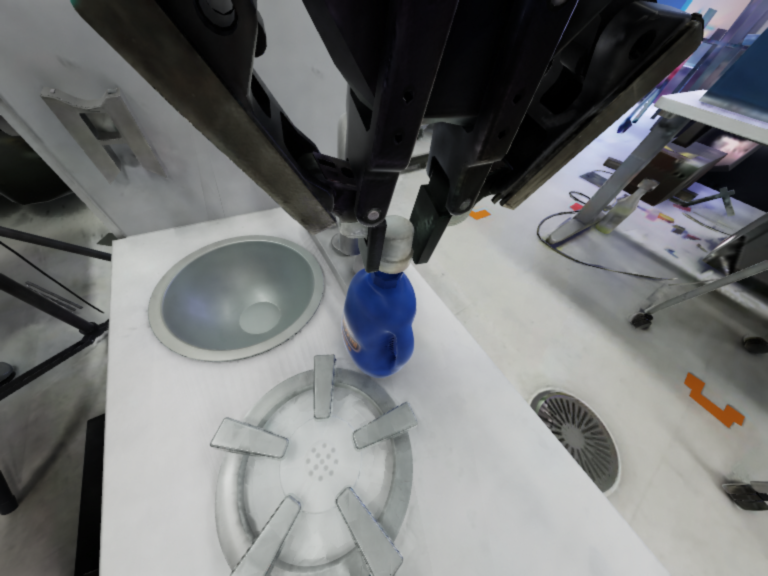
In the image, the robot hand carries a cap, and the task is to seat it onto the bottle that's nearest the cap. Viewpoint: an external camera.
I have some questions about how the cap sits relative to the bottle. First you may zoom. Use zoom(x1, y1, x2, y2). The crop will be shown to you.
zoom(340, 190, 440, 290)
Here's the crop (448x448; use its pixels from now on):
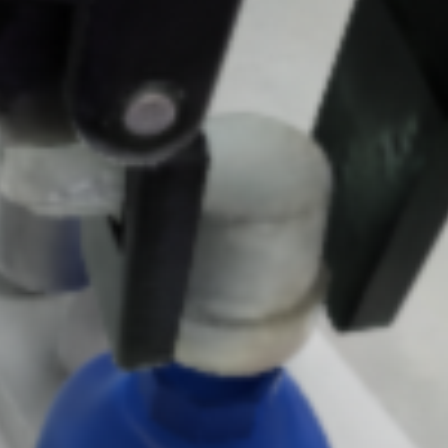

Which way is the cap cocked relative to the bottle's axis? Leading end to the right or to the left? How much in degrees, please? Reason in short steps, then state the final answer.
Leading end at (223, 302)
20 mm back along its center line: (247, 188)
If it were straight, that would be at (249, 180)
The difference has a component of 0.2 px to the left
At about 8.62 px/mm, that's 0.2 / 8.62 = 0.0 mm
Its top leans asin(0.0 / 20) = 0° that way
Answer: 0°

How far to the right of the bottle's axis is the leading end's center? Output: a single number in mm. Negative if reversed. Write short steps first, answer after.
Leading end at (223, 302), bottle at (213, 354)
Gap along the axis ≈ 10.8 mm
Pushed straight on, it lands at (211, 357)
Its miss has a component of 1.0 px to the left
Scale that way ≈ 7.21 px/mm
Offset = 1.0 / 7.21 = 0.1 mm
Answer: -0.1

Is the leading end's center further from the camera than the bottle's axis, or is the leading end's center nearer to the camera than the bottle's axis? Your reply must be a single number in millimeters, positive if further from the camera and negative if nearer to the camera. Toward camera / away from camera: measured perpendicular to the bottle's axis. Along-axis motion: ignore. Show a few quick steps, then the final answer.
Leading end at (223, 302), bottle at (213, 354)
Gap along the axis ≈ 10.8 mm
Pushed straight on, it lands at (211, 357)
Its miss has a component of 3.3 px nearer to the camera
Scale that way ≈ 5.28 px/mm
Offset = 3.3 / 5.28 = 0.6 mm
Answer: -0.6

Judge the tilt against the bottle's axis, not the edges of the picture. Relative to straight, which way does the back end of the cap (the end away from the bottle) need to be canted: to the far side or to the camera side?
Far side

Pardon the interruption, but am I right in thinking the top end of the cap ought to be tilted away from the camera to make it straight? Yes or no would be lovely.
Yes
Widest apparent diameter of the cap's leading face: 190 px
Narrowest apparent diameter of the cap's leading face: 142 px
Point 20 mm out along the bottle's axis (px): (236, 246)
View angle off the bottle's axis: 43°
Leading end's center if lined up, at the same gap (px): (225, 299)
